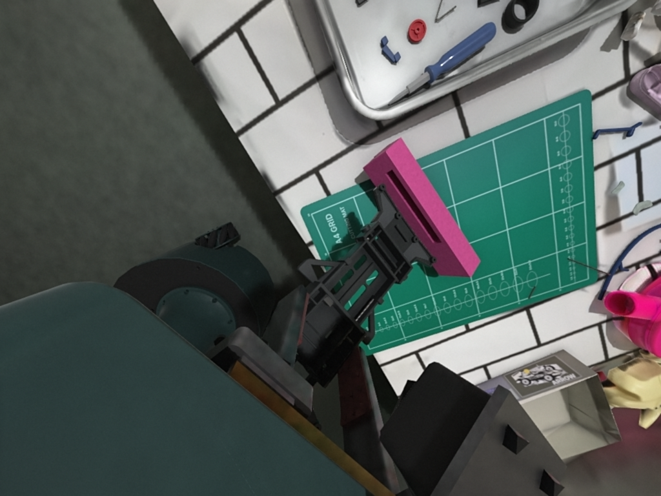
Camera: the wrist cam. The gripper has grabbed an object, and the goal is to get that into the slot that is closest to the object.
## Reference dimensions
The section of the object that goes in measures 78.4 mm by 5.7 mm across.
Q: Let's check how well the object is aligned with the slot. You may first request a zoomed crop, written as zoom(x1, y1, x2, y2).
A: zoom(240, 90, 580, 430)
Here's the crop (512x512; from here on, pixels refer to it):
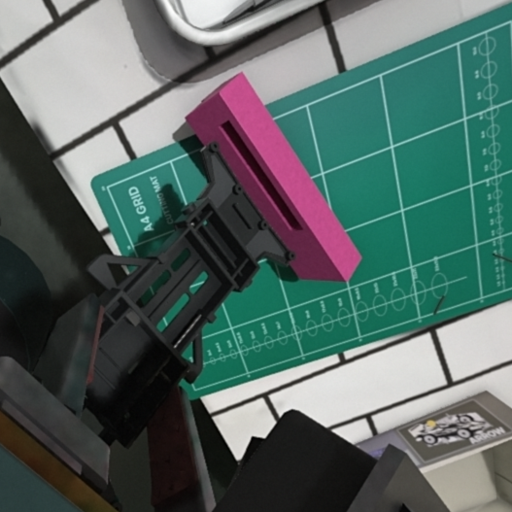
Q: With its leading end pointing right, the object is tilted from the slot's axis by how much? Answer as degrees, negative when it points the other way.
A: 1
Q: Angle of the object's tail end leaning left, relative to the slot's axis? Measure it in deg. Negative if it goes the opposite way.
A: 1
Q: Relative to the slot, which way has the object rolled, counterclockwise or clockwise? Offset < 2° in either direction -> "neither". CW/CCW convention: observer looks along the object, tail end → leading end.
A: neither
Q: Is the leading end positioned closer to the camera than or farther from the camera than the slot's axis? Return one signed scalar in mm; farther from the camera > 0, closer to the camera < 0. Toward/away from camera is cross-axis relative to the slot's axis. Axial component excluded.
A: -14.1
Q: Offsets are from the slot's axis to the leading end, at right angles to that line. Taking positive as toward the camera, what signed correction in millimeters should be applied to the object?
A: -14.1 mm
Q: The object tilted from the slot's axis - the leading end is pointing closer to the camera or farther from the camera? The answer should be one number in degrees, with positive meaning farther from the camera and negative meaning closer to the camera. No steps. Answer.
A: 0
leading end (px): (254, 201)
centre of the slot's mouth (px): (262, 179)
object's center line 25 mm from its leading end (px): (227, 232)
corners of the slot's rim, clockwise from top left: (217, 126), (228, 119), (303, 229), (290, 231)
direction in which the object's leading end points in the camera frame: [0.67, -0.66, 0.35]
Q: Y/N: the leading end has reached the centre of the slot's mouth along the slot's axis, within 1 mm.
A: no
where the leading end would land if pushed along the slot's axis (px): (280, 170)
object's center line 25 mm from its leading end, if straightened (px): (228, 232)
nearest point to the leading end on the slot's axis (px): (237, 208)
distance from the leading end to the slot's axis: 14.8 mm
